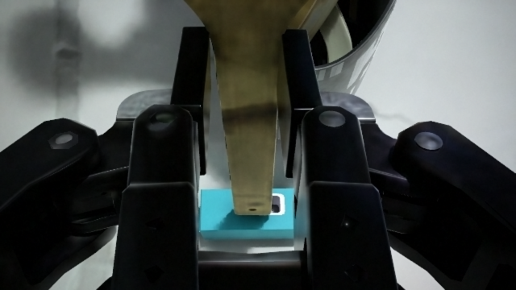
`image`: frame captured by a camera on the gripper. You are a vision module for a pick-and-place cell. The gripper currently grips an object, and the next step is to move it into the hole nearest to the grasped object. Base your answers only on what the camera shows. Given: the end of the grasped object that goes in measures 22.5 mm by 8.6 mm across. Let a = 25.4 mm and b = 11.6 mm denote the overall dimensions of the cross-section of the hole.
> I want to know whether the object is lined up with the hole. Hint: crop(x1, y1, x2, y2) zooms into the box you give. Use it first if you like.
crop(210, 150, 310, 250)
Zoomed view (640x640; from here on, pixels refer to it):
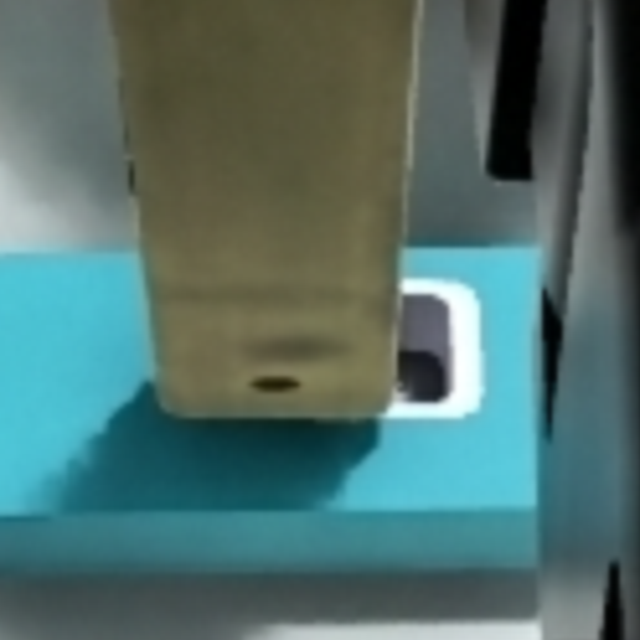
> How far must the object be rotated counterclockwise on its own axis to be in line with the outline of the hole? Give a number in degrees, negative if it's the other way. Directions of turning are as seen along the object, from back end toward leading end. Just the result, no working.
1.2
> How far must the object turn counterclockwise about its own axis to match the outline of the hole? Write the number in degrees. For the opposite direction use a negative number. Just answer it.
1.2
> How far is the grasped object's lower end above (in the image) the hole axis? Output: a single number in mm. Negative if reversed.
-4.1
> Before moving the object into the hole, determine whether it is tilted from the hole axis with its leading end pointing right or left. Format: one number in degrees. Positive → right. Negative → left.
-0.7
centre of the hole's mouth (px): [322, 347]
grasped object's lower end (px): [276, 381]
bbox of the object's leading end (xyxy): [175, 340, 376, 423]
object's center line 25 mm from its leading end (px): [274, 308]
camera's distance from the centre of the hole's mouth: 32.5 cm
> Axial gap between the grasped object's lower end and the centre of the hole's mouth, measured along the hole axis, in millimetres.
Can't tell exactly when looking along the axis: roughly 0 to 10 mm. A side view would settle it.
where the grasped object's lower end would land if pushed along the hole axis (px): [276, 388]
